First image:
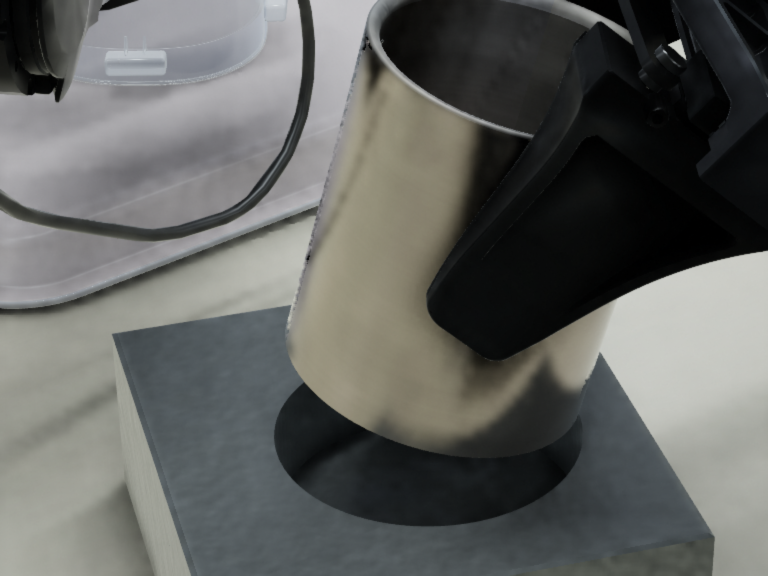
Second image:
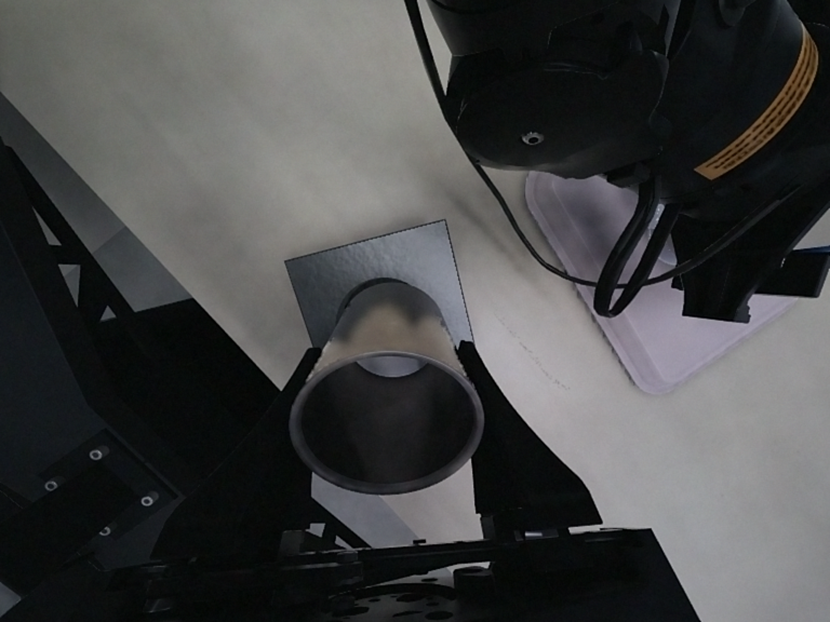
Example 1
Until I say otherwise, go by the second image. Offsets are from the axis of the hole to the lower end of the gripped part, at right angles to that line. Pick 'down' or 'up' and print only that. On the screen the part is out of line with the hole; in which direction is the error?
down
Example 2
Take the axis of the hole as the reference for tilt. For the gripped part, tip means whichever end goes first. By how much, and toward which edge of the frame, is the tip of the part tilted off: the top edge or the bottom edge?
15° toward the top edge
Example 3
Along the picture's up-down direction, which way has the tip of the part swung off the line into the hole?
Upward
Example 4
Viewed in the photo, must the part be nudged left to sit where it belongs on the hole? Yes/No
Yes
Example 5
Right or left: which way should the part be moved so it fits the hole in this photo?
left
